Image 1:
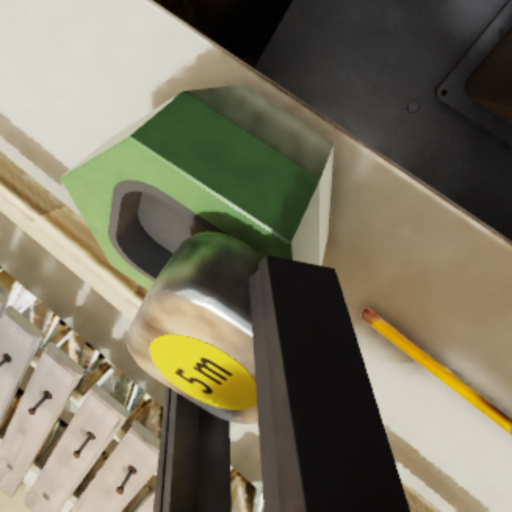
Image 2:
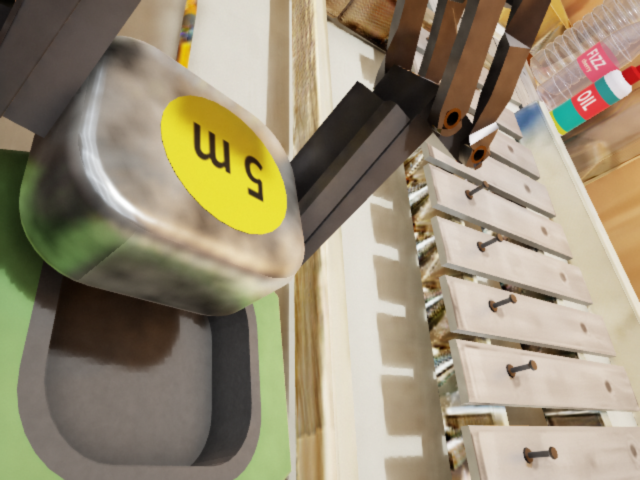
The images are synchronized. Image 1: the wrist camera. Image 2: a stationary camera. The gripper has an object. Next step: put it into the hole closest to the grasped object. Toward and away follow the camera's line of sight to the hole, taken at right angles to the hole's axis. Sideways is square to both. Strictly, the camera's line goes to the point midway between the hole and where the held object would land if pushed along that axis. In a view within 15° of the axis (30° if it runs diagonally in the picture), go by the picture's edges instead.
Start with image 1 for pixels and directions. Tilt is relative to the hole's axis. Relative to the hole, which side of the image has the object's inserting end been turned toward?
Left
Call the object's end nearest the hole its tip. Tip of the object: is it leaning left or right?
Left.
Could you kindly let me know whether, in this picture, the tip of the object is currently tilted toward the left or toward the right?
The tip is tilted toward the left.
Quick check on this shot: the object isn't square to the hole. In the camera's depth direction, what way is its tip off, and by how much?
Away from the camera, 10°
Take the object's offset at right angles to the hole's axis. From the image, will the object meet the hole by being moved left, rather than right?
Yes
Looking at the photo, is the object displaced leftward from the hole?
No
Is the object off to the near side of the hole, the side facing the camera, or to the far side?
near
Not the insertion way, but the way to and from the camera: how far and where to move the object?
18 mm farther from the camera
